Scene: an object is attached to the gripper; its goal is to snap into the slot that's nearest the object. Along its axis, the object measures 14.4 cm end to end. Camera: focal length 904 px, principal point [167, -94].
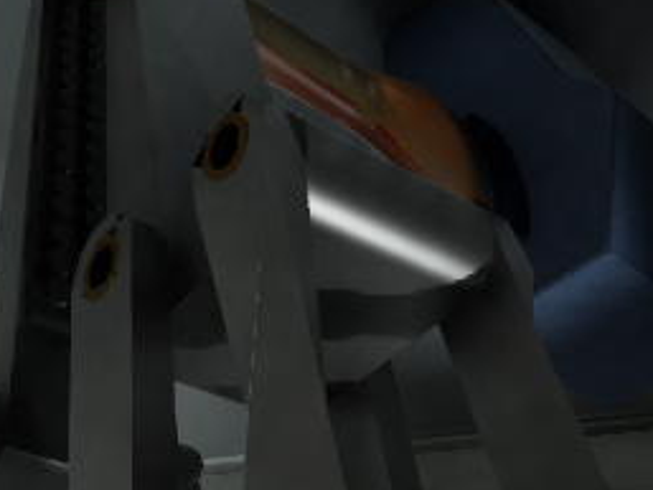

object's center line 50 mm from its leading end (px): [290, 58]
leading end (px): [480, 173]
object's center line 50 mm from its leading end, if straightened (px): [303, 55]
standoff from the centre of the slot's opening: 3.0 mm
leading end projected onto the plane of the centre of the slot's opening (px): [490, 179]
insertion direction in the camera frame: [0.77, 0.54, 0.35]
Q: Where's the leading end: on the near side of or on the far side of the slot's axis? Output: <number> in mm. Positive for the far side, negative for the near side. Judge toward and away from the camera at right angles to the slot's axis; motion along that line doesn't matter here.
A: 0.0
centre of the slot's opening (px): [491, 177]
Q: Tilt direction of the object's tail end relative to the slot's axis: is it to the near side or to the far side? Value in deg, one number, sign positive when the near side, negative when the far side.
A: -4.0
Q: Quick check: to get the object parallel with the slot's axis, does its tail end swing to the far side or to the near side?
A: near side
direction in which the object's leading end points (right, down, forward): [0.81, 0.51, 0.28]
